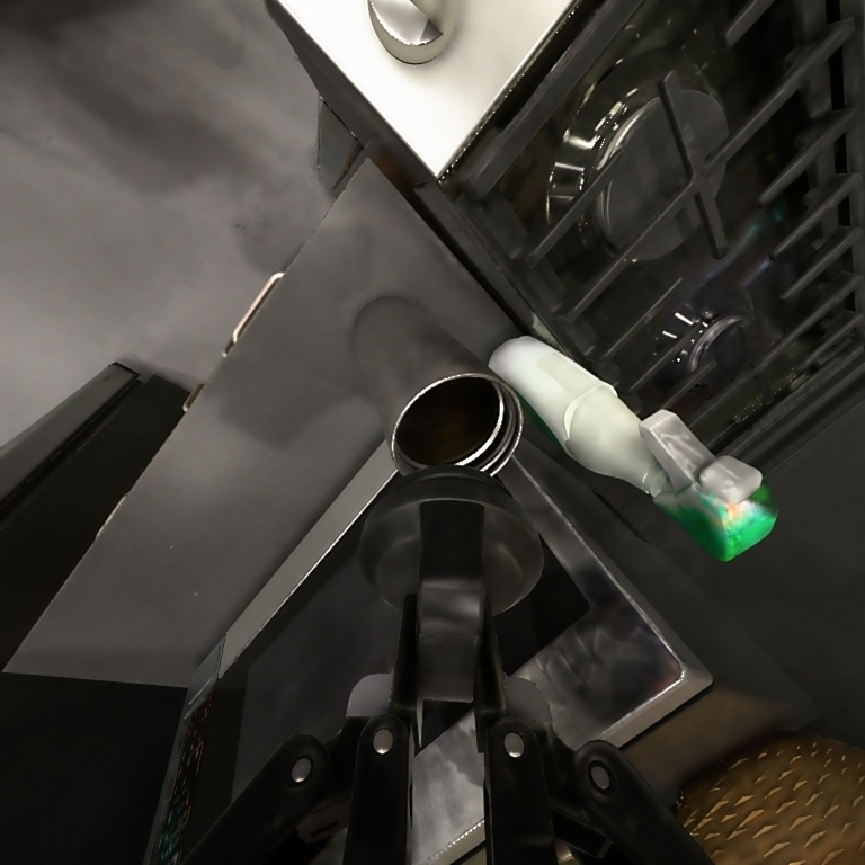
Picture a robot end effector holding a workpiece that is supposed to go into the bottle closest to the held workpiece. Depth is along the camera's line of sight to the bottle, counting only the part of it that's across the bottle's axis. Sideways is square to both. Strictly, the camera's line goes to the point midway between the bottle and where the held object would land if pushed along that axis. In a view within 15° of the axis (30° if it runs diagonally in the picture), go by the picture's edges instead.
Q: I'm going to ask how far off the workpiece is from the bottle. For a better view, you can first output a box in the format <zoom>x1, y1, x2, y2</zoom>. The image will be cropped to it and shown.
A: <zoom>160, 230, 700, 770</zoom>
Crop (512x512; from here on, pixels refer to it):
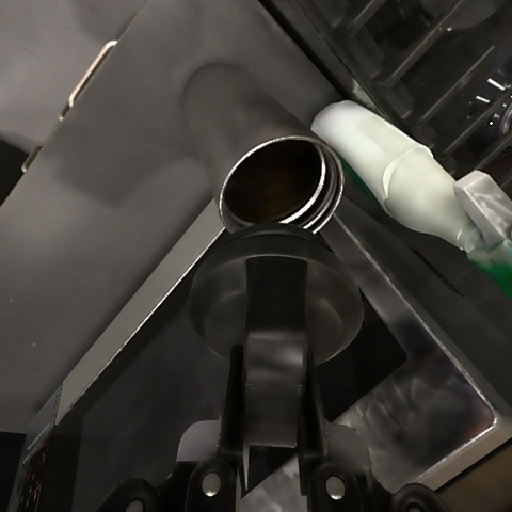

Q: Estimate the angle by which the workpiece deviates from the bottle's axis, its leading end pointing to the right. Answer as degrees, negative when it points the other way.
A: 18

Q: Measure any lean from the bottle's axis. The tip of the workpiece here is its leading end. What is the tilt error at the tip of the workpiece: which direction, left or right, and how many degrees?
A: Right, 18°

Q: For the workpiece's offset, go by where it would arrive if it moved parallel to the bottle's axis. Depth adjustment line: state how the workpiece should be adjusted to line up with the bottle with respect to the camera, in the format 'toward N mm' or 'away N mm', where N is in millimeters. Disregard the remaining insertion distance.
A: toward 12.5 mm

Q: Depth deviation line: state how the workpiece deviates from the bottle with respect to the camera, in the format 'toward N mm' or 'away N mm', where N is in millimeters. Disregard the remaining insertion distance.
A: away 12.5 mm

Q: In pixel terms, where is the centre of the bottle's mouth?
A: (284, 198)

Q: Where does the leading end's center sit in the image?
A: (274, 269)

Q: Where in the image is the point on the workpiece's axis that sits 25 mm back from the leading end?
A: (273, 311)

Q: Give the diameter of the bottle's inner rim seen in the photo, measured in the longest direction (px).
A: 126 px

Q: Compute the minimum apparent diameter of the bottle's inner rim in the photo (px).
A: 99 px

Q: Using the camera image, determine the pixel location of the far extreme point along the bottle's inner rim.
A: (304, 238)

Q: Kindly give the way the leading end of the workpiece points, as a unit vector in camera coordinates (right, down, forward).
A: [0.05, -0.52, 0.85]

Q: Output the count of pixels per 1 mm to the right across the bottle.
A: 1.8

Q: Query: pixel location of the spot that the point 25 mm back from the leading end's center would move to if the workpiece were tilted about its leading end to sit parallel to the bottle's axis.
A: (292, 309)

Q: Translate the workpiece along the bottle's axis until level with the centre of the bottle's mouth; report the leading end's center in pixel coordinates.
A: (257, 232)

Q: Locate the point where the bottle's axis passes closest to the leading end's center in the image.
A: (306, 231)
